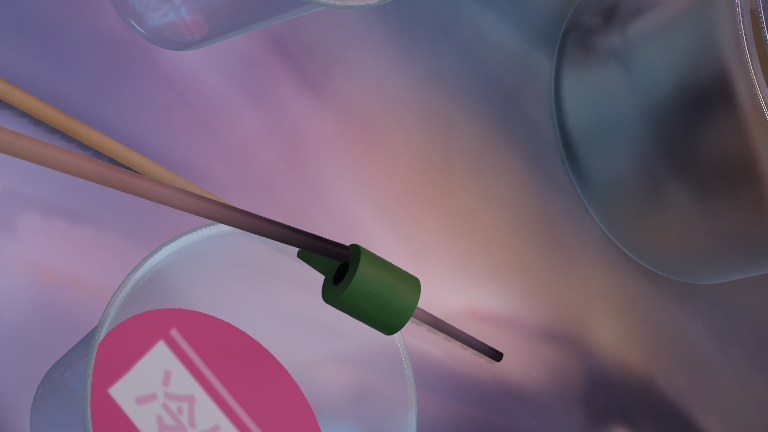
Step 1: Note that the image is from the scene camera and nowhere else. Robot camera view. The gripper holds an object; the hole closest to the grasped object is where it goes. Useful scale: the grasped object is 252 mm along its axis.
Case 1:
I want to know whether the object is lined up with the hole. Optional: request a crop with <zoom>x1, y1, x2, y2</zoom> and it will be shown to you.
<zoom>250, 180, 380, 310</zoom>
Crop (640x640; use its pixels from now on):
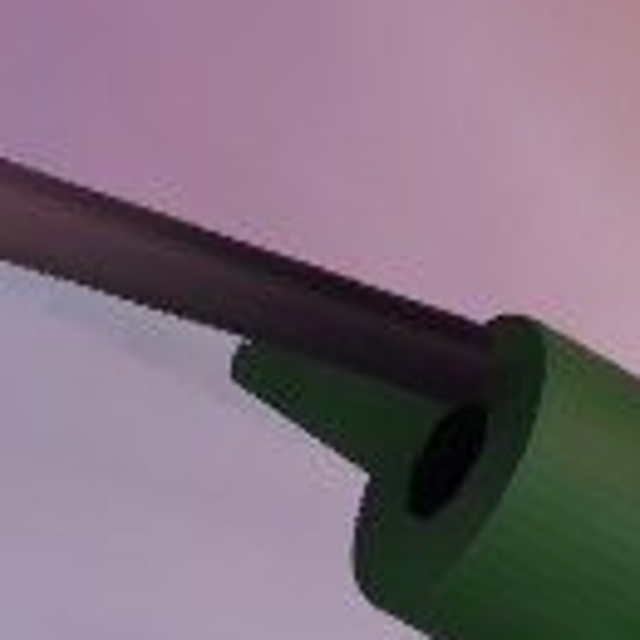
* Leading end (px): [465, 363]
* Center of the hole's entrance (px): [447, 458]
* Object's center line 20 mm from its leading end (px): [153, 259]
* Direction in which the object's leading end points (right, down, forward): [0.76, 0.28, 0.58]
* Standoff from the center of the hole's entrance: 2 mm
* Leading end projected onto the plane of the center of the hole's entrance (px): [493, 378]
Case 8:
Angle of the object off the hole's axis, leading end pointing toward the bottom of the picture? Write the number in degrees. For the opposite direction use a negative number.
-9
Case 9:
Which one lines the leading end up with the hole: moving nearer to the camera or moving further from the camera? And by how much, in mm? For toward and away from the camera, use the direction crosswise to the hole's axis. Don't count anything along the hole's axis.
0 mm
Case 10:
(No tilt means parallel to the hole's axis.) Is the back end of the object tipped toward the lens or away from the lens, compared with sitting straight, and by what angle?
Toward the lens, 12°
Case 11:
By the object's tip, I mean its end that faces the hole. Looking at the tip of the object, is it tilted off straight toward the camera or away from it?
Away
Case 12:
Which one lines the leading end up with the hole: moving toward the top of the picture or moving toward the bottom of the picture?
Down
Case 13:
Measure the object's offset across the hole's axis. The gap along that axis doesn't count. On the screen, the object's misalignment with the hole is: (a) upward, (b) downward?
(a) upward
